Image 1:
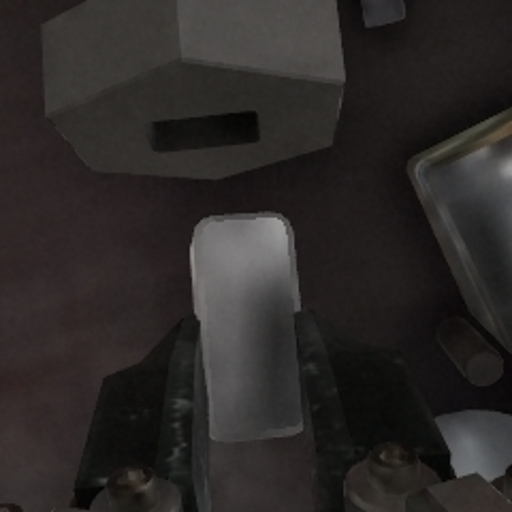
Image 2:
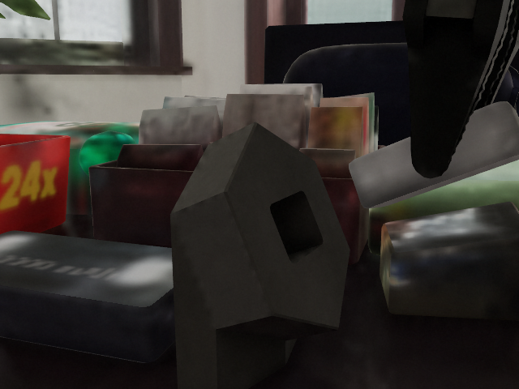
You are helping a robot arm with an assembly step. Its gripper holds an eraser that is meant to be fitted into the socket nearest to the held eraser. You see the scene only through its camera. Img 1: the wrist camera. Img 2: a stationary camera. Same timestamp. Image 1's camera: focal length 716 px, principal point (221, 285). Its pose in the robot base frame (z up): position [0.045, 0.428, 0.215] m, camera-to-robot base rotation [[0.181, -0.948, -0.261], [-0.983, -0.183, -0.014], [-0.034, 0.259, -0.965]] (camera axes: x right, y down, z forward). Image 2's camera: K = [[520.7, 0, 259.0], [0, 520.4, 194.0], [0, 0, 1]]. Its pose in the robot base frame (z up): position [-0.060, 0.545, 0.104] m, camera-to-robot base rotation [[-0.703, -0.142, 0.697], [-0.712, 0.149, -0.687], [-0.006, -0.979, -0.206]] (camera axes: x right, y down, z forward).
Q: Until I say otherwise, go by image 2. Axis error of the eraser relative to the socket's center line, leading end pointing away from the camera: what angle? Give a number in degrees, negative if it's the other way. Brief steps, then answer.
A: If it were straight, the eraser would be seen about 70° from end-on
It's seen about 70° from end-on
Its rear end leans 70 - 70 = 0°
Final answer: 0
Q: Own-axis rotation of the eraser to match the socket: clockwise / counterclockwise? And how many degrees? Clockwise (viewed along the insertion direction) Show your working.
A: Across its leading end, its midline runs from (355, 164) to (370, 209)
Matched to the socket, that would run from (353, 164) to (372, 208)
So it's rolled about 10° clockwise
Final answer: 10° counterclockwise
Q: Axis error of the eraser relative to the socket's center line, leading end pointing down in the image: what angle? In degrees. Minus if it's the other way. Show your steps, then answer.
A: Leading end at (363, 186)
30 mm back along its center line: (471, 145)
If it were straight, that would be at (471, 147)
The difference has a component of 1.6 px up in the image
At about 4.04 px/mm, that's 1.6 / 4.04 = 0.4 mm
Its rear end leans asin(0.4 / 30) = 1° that way, so its leading end points down in the image
Final answer: 1
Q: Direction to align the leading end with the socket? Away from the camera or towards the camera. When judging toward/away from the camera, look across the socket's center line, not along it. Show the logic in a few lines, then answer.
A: Image 2: leading end at (363, 186), socket at (298, 225)
Image 1: leading end at (238, 221), socket at (202, 133)
Let g be the gap along the axis, d the offset away from image 2's camera, and s the offset downward in image 2
s ≈ -4.3 mm
In image 2 it looks 20.5 mm out along the axis: 0.88 g + 0.47 d + 0.01 s = 20.5
In image 1 it looks 5.6 mm across the axis (right is positive): 1.0 d = 5.6
Solving: g = 20.4 mm, d = 5.6 mm
Final answer: towards
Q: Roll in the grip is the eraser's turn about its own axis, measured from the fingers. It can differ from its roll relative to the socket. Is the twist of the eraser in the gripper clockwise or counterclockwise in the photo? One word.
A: clockwise
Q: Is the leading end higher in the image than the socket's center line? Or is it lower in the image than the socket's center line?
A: higher
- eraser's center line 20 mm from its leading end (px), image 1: (247, 322)
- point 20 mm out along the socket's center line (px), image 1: (210, 227)
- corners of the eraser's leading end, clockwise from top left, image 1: (198, 213), (286, 209), (275, 227), (194, 232)
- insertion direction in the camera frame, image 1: [-0.08, -0.98, 0.16]
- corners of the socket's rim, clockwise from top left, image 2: (268, 205), (303, 189), (324, 242), (292, 266)
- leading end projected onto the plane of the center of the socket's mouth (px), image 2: (301, 208)
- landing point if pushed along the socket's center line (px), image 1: (229, 123)
